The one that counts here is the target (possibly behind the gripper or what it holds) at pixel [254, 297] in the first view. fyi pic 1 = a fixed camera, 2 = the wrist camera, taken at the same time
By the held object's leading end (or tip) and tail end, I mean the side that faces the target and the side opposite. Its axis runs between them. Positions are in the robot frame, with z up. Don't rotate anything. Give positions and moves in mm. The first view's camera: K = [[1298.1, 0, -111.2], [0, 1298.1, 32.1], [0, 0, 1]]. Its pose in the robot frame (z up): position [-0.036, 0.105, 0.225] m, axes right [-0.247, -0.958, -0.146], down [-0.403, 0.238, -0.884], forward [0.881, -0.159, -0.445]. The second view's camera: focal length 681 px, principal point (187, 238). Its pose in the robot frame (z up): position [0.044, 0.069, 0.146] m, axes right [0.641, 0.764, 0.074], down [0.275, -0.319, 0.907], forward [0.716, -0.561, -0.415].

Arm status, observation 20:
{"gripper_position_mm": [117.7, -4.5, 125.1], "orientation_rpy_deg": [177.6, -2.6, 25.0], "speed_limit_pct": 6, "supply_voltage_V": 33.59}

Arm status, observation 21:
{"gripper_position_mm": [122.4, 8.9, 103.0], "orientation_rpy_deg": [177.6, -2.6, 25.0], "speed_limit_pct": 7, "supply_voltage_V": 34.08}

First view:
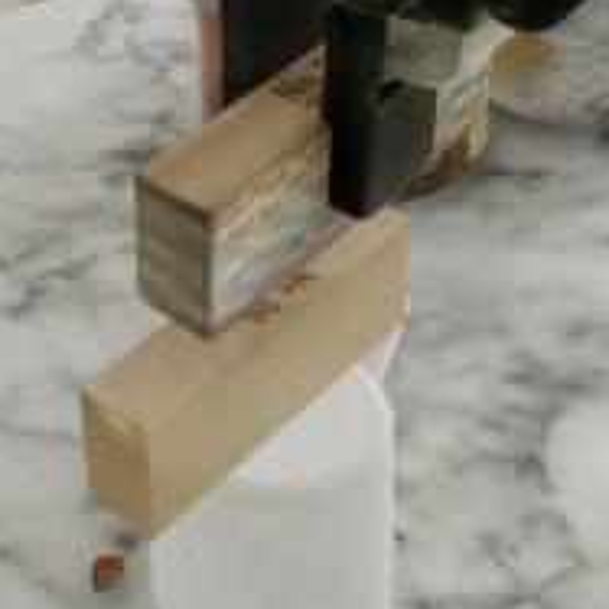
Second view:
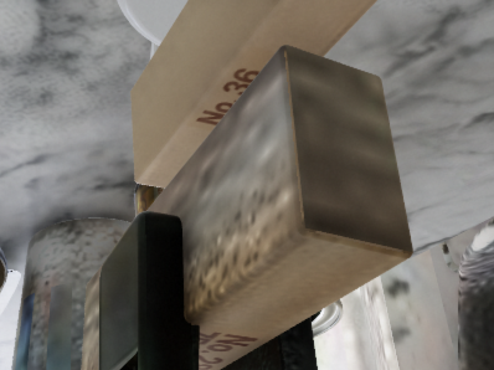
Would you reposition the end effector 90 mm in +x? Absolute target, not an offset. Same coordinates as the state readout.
[212.4, 8.9, 103.0]

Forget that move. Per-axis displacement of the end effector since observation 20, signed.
[4.7, 13.4, -22.1]

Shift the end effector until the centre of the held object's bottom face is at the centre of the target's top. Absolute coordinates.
[129.7, 17.2, 81.3]
